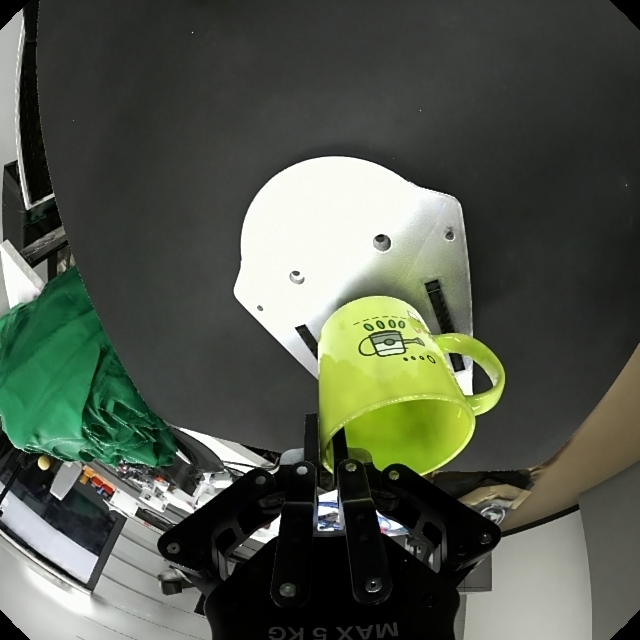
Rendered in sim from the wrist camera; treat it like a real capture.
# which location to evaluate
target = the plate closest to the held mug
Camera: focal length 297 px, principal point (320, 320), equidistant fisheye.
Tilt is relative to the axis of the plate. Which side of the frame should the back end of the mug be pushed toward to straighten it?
Left
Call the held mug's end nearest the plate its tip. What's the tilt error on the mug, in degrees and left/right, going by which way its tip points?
13° left
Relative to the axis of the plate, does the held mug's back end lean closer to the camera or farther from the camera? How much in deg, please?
4° closer
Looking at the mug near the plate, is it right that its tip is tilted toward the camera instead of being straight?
No
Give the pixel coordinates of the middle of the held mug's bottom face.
(372, 342)
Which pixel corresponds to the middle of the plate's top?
(374, 332)
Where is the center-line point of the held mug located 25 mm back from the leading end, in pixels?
(378, 364)
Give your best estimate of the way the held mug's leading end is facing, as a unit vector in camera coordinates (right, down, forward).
[-0.03, -0.53, 0.85]
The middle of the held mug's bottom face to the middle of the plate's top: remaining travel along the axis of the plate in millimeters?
16 mm
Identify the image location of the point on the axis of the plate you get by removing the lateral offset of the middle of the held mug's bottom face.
(373, 344)
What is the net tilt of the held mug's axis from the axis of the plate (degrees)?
13
